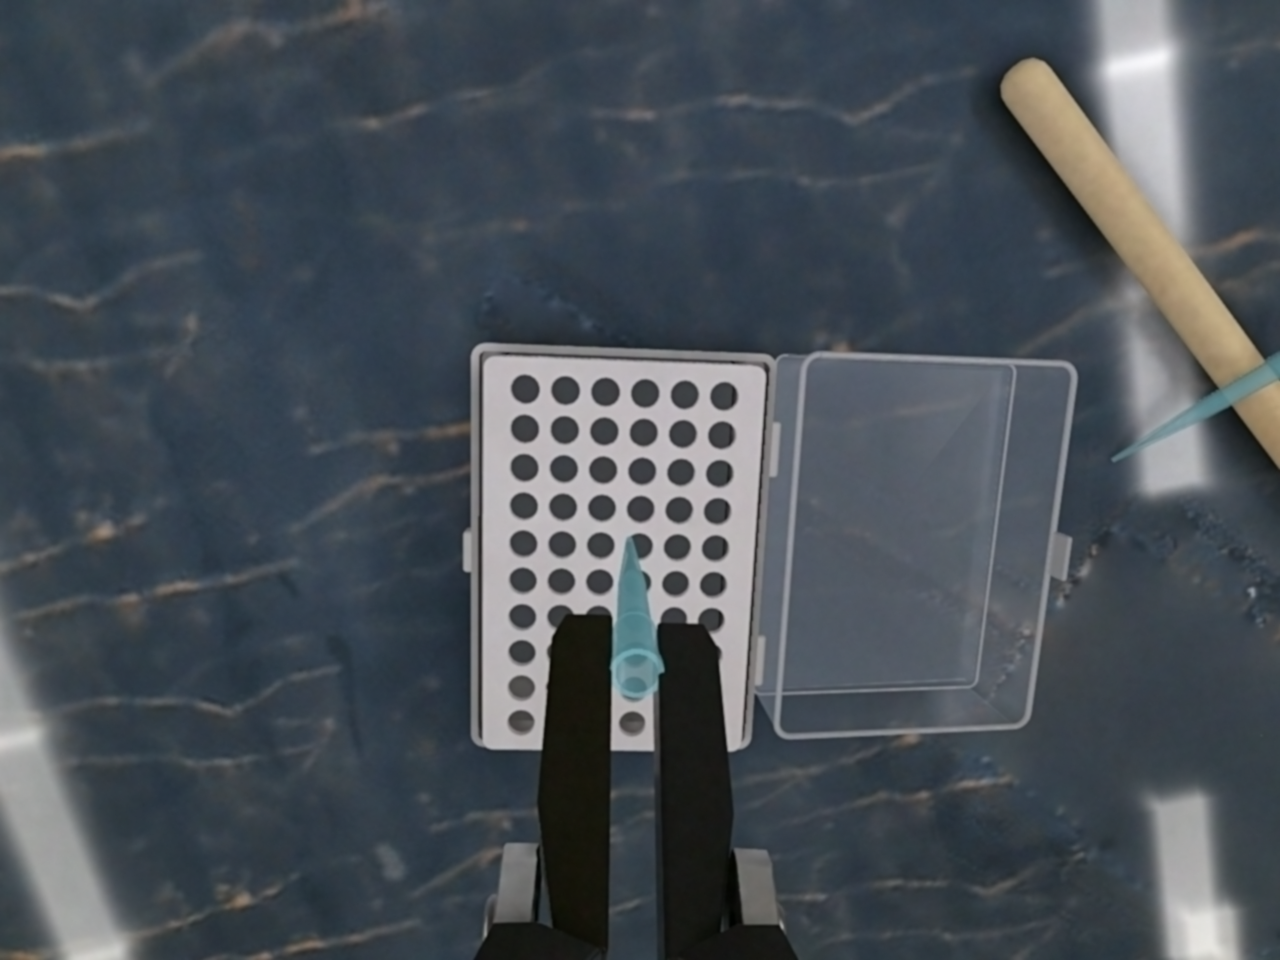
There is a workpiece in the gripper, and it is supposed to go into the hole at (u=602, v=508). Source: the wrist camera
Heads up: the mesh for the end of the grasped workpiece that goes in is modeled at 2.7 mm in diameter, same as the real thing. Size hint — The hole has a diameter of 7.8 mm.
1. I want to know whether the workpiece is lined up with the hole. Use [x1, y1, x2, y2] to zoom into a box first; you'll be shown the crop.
[570, 460, 690, 580]
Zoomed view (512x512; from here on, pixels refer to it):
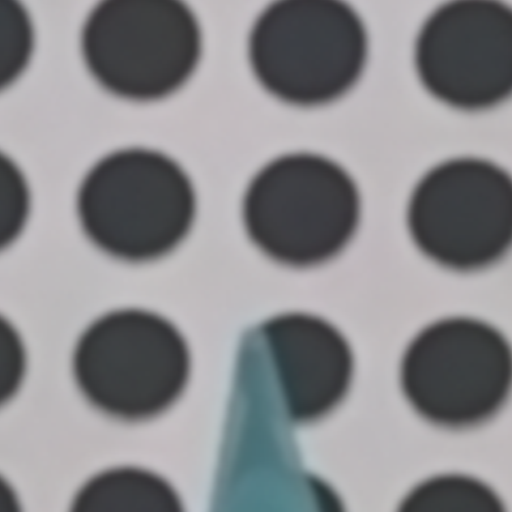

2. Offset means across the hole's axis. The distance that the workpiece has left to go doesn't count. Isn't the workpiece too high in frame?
No

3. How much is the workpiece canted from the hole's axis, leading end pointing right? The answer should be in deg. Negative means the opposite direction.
1

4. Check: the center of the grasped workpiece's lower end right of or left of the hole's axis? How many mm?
right, 6.9 mm

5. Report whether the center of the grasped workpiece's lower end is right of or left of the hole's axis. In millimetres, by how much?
right, 6.9 mm

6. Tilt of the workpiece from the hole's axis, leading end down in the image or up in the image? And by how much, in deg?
up, 5 deg

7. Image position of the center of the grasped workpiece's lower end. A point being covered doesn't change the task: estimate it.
(252, 337)

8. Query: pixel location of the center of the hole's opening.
(136, 207)

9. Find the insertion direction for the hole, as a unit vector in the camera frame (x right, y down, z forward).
[-0.05, -0.18, 0.98]

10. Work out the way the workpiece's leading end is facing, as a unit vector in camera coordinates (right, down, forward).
[-0.03, -0.25, 0.97]

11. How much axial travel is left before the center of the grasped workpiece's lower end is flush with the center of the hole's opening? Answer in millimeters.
Unclear from nearly end-on: about 3 to 24 mm. A side view would help.

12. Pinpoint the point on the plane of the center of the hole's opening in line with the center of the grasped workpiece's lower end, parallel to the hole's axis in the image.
(245, 291)

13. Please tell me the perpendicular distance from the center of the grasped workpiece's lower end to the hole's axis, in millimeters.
8.9 mm
